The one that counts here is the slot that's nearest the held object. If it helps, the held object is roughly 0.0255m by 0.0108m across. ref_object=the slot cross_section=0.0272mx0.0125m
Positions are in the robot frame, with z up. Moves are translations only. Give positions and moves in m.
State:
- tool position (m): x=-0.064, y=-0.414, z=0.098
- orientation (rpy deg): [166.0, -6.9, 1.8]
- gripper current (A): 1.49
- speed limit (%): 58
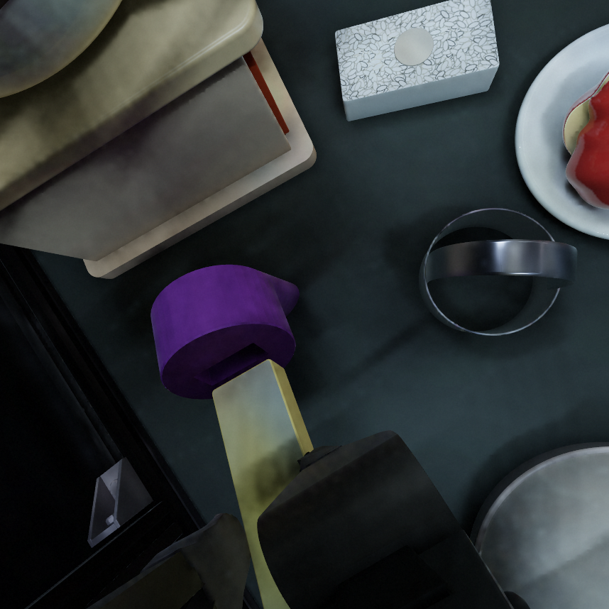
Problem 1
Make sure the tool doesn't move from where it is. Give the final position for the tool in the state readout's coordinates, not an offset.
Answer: x=-0.064, y=-0.414, z=0.098

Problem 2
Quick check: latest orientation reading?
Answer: [166.0, -6.9, 1.8]
